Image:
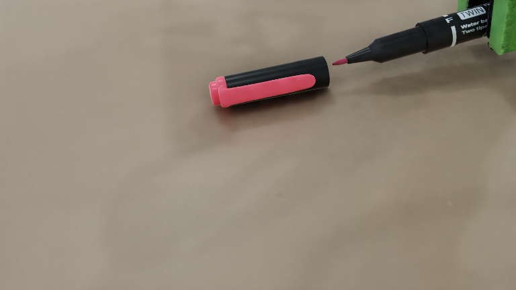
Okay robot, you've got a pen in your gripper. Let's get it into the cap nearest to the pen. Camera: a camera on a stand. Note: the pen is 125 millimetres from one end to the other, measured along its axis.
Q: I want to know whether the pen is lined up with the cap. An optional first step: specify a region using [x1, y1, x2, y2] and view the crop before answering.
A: [290, 0, 410, 120]
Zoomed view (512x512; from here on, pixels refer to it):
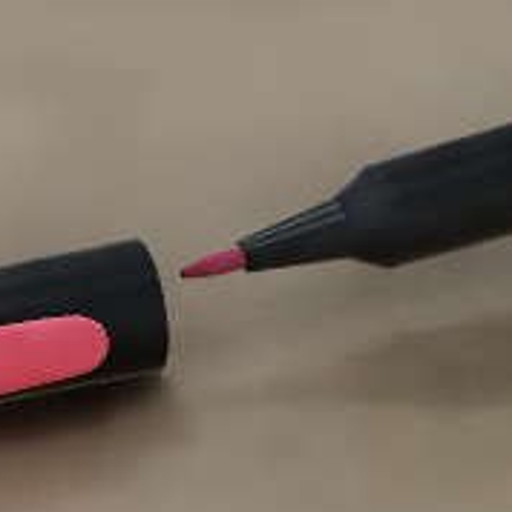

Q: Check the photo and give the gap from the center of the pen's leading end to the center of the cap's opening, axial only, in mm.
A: 2.4

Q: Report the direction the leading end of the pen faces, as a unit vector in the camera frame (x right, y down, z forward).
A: [-0.96, 0.28, -0.03]

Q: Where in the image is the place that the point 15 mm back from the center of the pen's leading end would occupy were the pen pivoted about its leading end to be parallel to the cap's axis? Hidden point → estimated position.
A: (360, 238)

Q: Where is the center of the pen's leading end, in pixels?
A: (179, 274)

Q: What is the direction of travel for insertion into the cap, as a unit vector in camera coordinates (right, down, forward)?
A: [-0.97, 0.21, -0.10]

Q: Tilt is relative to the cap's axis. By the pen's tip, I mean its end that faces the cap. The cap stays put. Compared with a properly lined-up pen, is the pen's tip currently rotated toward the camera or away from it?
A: The tip is rotated 3° away from the camera.

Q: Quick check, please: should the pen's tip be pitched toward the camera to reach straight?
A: Yes

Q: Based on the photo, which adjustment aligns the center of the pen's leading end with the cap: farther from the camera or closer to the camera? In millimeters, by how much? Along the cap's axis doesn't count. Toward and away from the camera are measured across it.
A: 1.9 mm farther

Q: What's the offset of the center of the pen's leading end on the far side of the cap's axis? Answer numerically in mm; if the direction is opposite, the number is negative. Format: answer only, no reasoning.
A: -1.9
